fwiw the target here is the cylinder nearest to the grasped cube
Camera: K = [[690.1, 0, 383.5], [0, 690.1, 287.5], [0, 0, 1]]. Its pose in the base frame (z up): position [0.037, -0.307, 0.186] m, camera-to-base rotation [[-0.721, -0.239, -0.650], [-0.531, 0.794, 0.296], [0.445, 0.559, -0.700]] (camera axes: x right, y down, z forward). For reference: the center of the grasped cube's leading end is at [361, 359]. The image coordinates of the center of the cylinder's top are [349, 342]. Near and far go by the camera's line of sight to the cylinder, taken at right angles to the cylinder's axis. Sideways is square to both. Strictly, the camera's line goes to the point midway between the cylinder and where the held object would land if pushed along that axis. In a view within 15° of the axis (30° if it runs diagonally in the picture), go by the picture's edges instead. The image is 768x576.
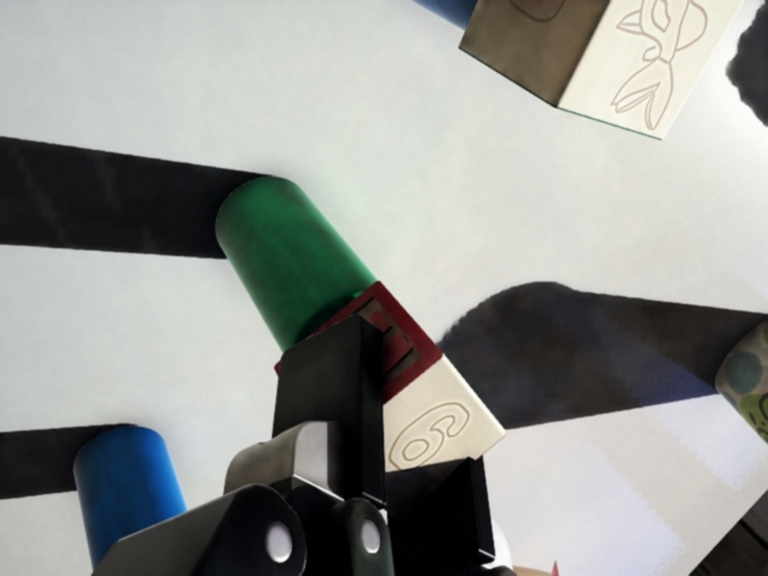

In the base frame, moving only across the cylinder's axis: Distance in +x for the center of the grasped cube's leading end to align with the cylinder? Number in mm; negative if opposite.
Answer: +0.5
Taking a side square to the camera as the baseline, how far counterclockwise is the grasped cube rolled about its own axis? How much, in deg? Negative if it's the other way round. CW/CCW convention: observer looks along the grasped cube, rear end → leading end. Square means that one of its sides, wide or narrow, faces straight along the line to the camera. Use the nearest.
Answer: +7
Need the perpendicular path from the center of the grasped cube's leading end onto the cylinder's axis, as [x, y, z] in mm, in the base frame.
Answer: [0.5, -0.2, 0.0]
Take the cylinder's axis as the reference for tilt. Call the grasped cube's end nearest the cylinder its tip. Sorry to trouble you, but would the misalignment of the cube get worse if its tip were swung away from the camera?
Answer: Yes
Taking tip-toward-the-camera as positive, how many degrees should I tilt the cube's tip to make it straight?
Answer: 7 degrees
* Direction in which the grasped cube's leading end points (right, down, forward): [-0.40, -0.47, 0.78]
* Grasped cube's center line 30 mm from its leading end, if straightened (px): [425, 455]
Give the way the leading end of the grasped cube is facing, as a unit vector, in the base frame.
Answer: [-0.11, 0.07, -0.99]
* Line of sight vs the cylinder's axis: 48°
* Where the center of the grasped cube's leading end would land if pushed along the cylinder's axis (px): [350, 343]
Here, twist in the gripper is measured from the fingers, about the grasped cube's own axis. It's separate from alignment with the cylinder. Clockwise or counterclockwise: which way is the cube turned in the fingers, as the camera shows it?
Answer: clockwise
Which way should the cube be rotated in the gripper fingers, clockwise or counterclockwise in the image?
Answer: Counterclockwise
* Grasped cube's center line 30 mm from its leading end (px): [419, 445]
